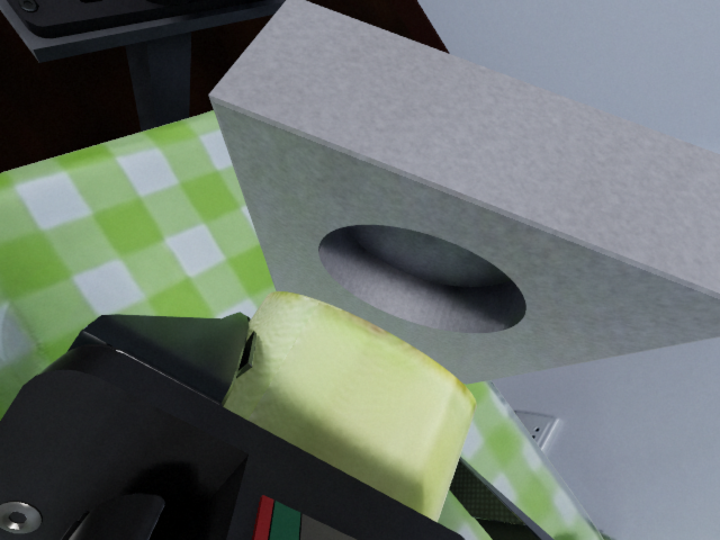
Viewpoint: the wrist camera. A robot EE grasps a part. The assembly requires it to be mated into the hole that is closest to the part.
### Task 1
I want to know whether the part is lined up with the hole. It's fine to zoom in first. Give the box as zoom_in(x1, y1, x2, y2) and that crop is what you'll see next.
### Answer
zoom_in(150, 100, 590, 540)
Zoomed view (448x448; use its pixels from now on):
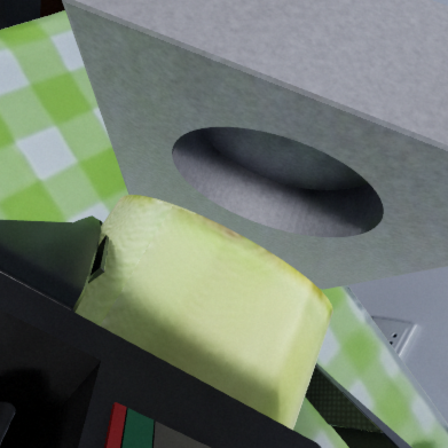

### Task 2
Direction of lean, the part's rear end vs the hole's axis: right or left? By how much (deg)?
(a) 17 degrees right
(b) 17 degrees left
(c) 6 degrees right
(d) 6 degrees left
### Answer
d

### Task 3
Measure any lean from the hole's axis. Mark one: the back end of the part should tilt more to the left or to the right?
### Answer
right

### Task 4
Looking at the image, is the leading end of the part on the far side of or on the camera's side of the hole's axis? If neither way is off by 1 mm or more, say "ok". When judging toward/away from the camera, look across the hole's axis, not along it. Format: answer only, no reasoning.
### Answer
Camera's side

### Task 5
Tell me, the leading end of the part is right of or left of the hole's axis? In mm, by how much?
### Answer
Left, 9 mm

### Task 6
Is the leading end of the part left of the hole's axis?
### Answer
Yes

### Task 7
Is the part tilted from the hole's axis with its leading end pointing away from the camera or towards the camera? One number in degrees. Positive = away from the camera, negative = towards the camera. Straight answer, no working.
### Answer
1
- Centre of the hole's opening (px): (268, 191)
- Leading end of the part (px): (219, 259)
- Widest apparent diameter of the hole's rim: 221 px
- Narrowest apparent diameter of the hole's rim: 90 px
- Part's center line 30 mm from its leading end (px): (178, 339)
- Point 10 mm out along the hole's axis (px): (261, 213)
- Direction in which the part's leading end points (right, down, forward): [0.46, -0.80, 0.39]

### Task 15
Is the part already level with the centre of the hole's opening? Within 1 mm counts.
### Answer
No
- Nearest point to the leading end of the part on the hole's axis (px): (241, 270)
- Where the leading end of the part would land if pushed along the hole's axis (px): (248, 180)
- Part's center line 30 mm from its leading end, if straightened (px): (187, 344)
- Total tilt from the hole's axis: 6 degrees
